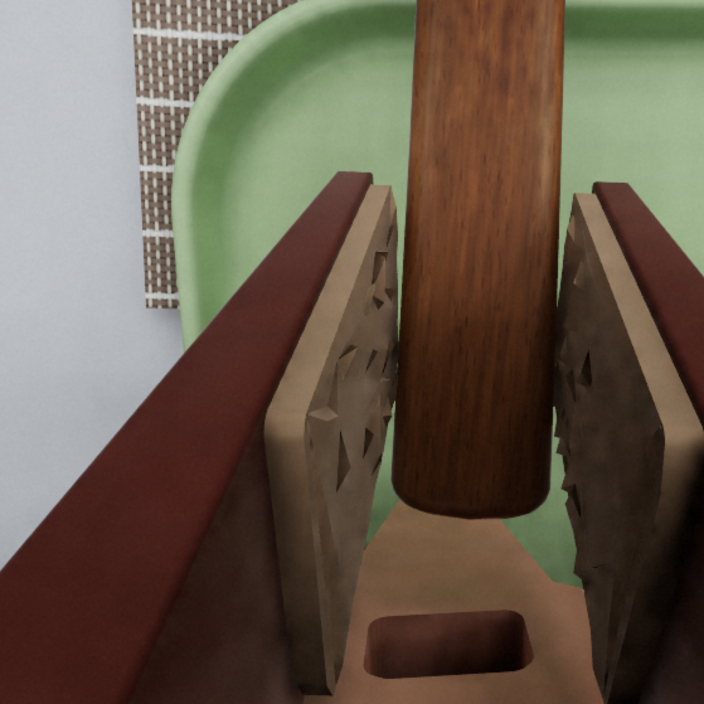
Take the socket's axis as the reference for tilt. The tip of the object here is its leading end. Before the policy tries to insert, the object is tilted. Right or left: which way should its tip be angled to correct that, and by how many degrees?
Right, 4 degrees
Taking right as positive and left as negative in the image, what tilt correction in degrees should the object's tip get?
4°
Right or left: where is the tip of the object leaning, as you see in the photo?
left
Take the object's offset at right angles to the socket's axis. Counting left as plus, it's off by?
-2.9 mm
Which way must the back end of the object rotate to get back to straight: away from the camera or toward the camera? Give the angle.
Toward the camera, 5°
